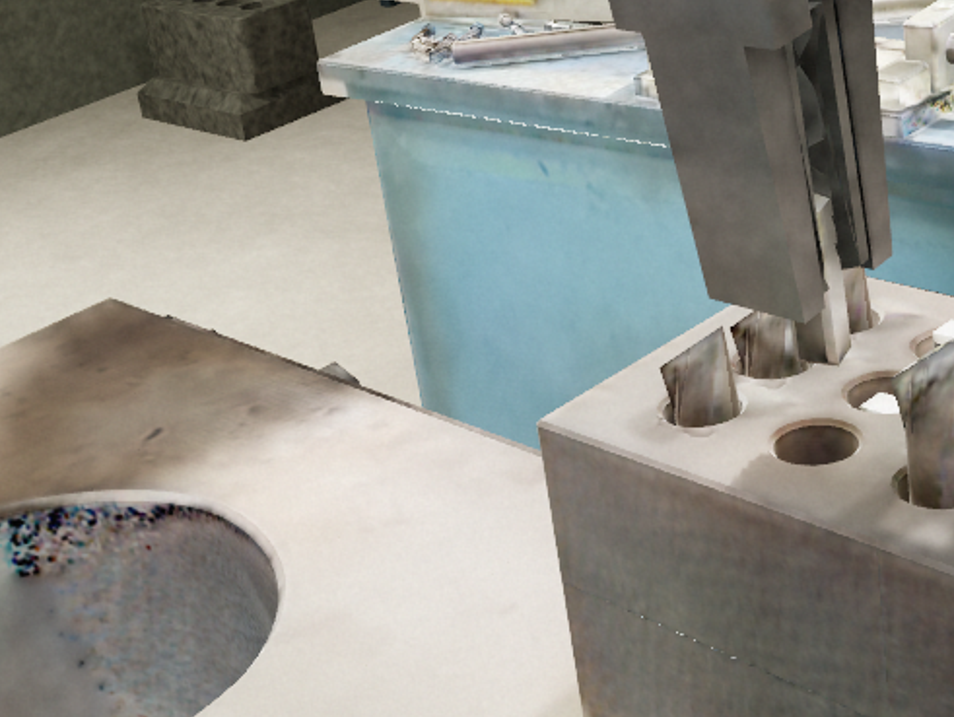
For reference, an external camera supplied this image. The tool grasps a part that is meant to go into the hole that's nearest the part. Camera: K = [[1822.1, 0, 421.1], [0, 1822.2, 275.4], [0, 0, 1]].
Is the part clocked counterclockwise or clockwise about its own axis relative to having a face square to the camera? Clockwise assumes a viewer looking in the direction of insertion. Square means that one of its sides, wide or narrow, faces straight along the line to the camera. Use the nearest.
clockwise
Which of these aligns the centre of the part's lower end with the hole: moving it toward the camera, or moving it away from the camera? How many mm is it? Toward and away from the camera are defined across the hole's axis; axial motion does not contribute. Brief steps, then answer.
Bottom at x=822, y=355, hole at x=815, y=441
Gap along the axis ≈ 12.1 mm
Pushed straight in, it lands at x=829, y=433
Its miss has a component of 7.0 px away from the camera
Scale that way ≈ 3.53 px/mm
Offset = 7.0 / 3.53 = 2.0 mm
Final answer: 2.0 mm toward
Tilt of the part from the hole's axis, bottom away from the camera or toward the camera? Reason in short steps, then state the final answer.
Bottom at x=822, y=355
10 mm back along its center line: x=814, y=293
If it were straight, that would be at x=816, y=289
The difference has a component of 3.0 px toward the camera
At about 3.11 px/mm, that's 3.0 / 3.11 = 1.0 mm
Its rear end leans asin(1.0 / 10) = 6° that way, so its bottom points away from the camera
Final answer: away
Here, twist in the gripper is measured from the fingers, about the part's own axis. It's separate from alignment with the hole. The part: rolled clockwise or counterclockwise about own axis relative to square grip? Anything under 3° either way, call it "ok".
counterclockwise
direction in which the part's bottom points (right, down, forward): [0.21, 0.86, 0.46]
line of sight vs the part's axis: 58°
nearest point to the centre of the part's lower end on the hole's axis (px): x=808, y=363
